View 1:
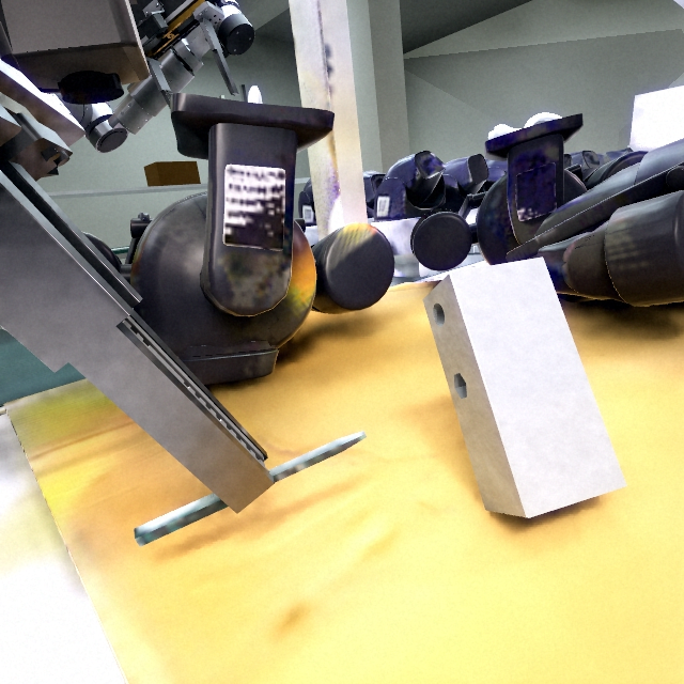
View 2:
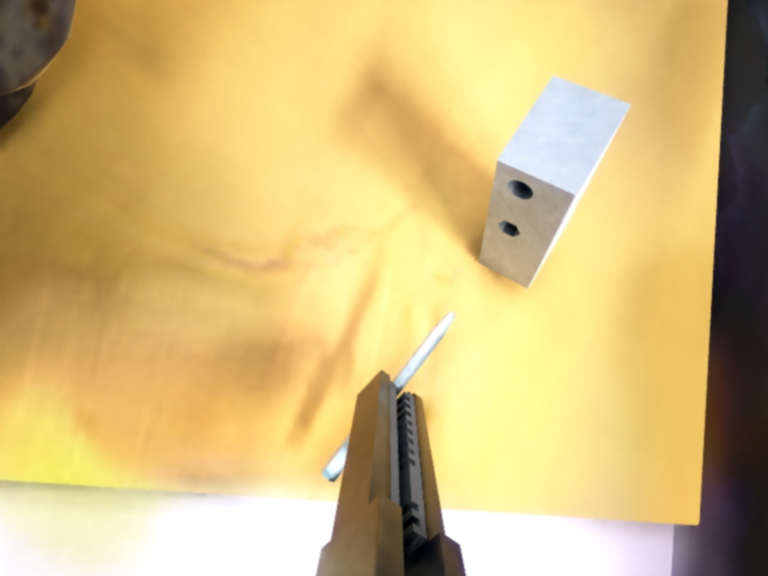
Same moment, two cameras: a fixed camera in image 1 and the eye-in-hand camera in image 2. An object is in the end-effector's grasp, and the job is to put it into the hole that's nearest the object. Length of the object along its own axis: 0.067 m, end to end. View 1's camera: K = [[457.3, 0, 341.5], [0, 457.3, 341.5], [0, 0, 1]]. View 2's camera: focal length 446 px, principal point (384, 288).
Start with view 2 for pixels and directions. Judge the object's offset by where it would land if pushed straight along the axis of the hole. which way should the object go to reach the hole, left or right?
right

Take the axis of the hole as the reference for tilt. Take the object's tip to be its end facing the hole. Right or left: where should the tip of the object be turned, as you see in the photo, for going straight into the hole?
left

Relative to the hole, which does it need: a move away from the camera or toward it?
toward

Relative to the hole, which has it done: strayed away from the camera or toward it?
away

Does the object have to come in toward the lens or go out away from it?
in

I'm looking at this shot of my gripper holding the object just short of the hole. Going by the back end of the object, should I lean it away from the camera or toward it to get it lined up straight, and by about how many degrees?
Toward the camera, 11°

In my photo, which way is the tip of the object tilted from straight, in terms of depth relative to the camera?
Toward the camera

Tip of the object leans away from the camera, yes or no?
No
